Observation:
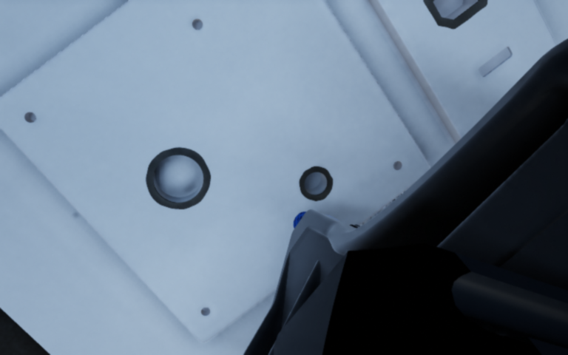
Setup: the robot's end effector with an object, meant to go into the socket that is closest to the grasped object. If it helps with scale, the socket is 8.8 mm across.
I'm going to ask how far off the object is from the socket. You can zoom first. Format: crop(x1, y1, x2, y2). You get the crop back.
crop(250, 150, 360, 260)
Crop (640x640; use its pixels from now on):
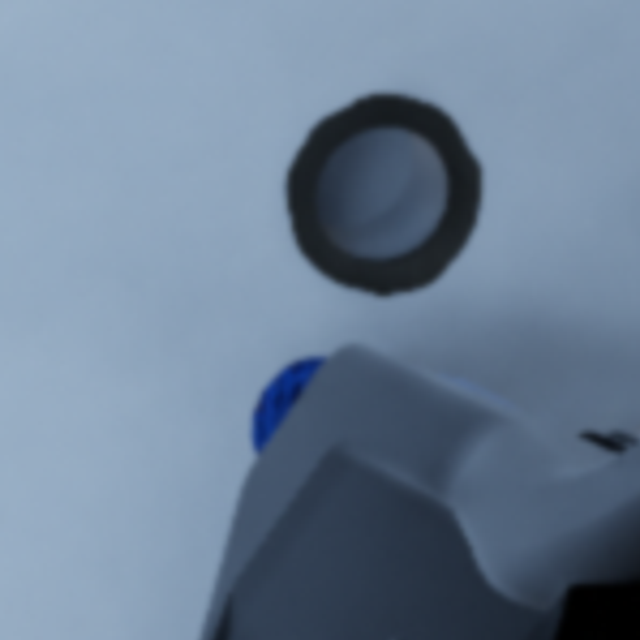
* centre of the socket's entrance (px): (384, 195)
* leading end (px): (316, 423)
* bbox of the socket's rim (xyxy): [315, 127, 451, 263]
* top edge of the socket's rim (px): (385, 127)
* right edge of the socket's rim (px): (452, 192)
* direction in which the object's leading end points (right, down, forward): [-0.22, -0.09, 0.97]
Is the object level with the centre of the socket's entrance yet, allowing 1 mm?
no
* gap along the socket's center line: 13 mm
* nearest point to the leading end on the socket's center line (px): (437, 246)
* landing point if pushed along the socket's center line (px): (272, 360)
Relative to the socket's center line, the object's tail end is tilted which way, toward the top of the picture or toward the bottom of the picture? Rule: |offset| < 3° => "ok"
up
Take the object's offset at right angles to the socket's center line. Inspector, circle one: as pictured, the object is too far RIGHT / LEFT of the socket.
Left
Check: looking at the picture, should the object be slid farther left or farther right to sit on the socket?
Farther right
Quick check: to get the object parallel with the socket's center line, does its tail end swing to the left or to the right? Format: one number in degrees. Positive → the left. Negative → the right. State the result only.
2
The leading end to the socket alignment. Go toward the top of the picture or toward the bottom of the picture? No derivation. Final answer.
up
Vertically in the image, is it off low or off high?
Low
